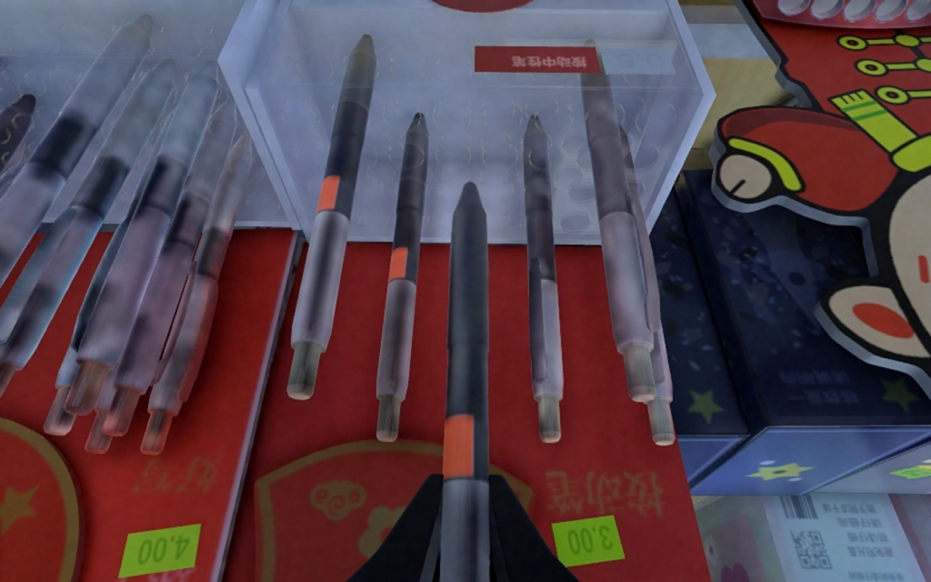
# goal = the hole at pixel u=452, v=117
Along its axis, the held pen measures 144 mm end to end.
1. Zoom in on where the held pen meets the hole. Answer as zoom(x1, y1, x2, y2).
zoom(380, 80, 590, 290)
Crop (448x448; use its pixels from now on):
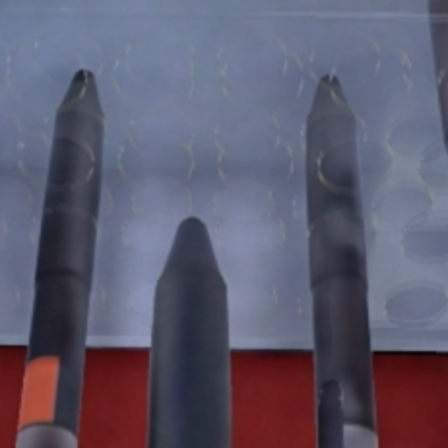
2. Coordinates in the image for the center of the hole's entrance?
(154, 80)
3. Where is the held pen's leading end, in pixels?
(192, 222)
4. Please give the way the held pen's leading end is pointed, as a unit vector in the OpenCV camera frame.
[0.02, -0.83, 0.56]
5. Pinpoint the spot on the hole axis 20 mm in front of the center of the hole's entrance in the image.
(150, 166)
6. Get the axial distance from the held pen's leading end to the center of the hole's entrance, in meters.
0.0286 m
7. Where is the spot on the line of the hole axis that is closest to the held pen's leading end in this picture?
(148, 206)
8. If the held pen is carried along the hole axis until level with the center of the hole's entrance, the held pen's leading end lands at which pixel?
(193, 97)
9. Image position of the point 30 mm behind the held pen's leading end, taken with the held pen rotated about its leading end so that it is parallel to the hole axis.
(190, 384)
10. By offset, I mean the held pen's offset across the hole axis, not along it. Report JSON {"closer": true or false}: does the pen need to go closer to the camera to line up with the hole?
{"closer": true}
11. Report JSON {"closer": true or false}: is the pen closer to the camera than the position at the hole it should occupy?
{"closer": false}
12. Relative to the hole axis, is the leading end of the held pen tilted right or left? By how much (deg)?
0°
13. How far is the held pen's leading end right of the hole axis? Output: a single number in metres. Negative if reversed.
0.0064
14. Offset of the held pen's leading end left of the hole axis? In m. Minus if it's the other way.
-0.0064
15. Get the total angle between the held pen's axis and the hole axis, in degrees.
0°
